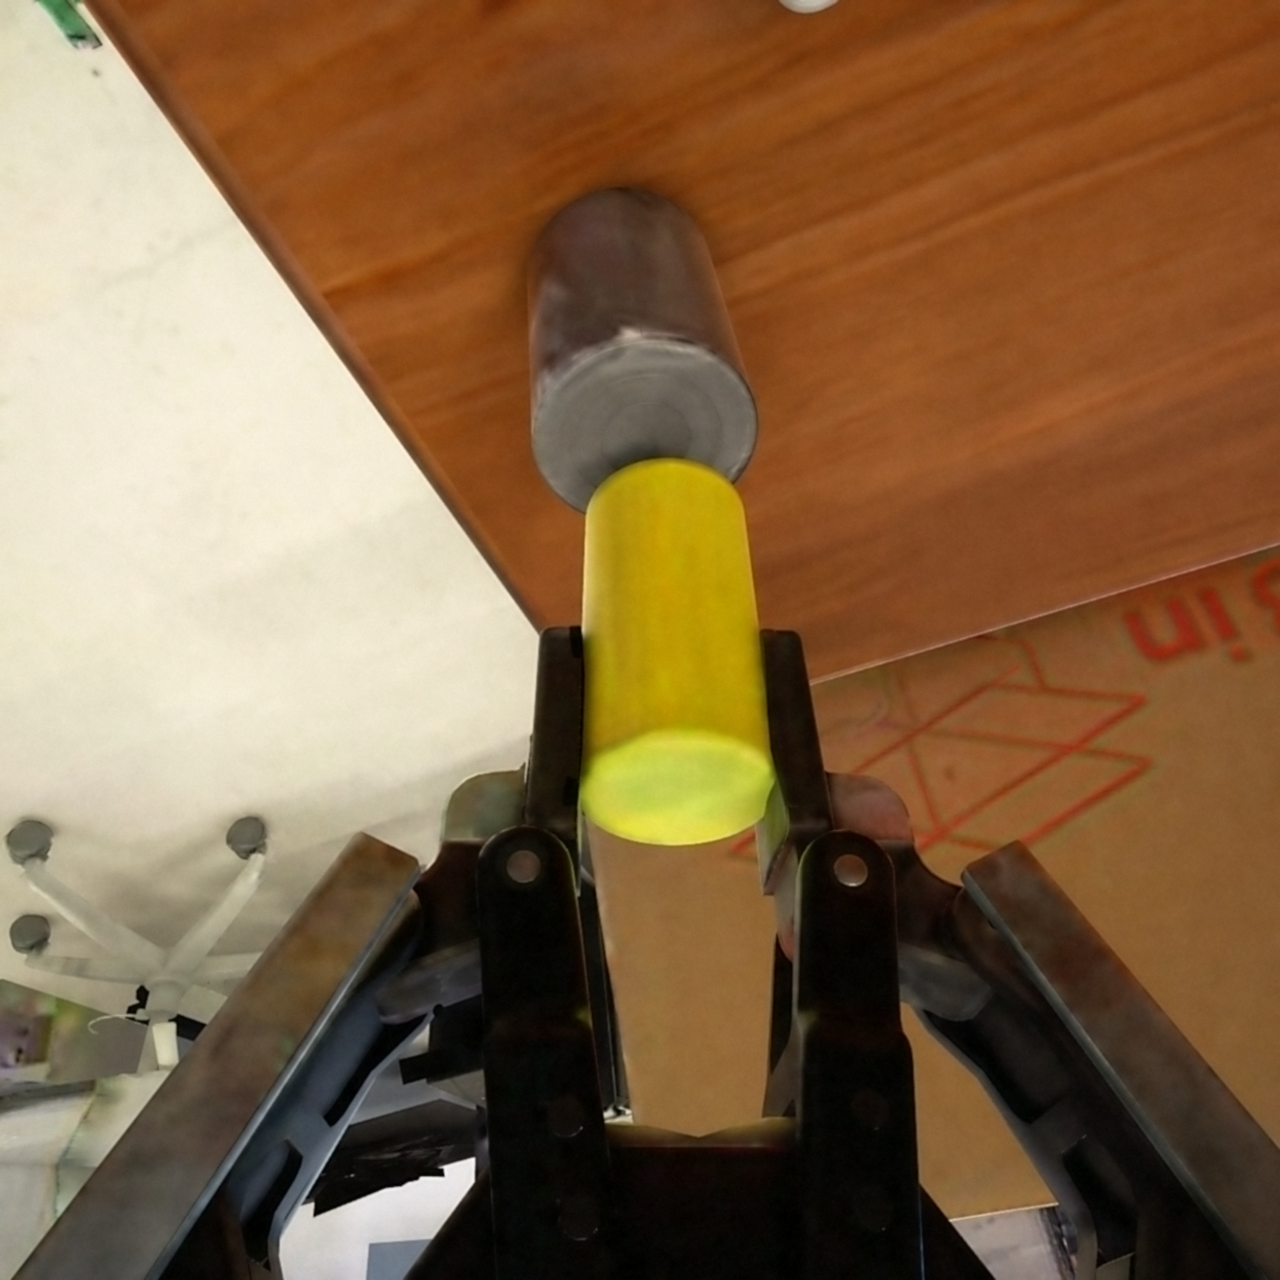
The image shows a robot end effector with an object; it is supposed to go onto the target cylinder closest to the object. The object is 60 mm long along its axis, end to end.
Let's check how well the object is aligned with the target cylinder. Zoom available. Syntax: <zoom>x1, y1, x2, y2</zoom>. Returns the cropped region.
<zoom>260, 70, 1010, 820</zoom>
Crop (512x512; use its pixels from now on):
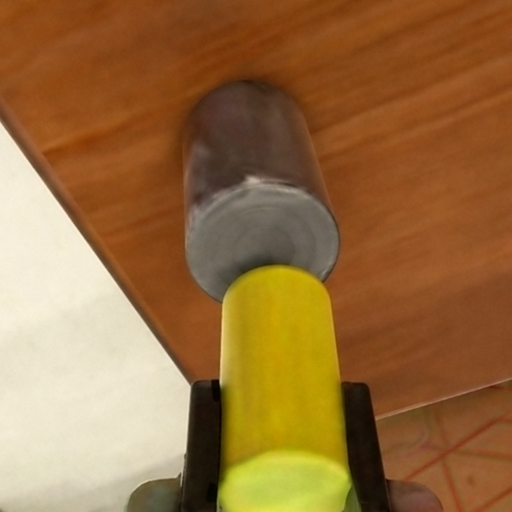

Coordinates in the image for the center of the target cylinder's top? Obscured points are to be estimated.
[263, 253]

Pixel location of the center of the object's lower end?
[276, 306]

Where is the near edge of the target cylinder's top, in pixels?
[252, 184]

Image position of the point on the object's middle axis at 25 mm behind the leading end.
[279, 374]

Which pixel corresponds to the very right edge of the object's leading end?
[330, 300]

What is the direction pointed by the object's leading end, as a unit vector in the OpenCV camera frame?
[-0.01, -0.76, 0.65]

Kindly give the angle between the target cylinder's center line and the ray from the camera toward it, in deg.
37

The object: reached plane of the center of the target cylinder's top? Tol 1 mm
no

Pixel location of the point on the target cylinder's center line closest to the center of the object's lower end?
[268, 281]

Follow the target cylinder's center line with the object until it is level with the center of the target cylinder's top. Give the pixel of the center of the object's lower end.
[271, 278]

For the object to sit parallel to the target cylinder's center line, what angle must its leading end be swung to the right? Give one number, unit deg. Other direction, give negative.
-5

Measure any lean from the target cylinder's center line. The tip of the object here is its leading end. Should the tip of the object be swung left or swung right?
It should be swung left.

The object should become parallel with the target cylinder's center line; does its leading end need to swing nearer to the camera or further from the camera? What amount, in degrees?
0°

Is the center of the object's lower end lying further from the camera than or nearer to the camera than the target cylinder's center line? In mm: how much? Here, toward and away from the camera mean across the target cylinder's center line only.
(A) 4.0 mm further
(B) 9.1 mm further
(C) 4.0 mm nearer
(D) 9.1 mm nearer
B

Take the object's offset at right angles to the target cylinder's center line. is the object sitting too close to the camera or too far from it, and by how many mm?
too far from the camera, 9.1 mm
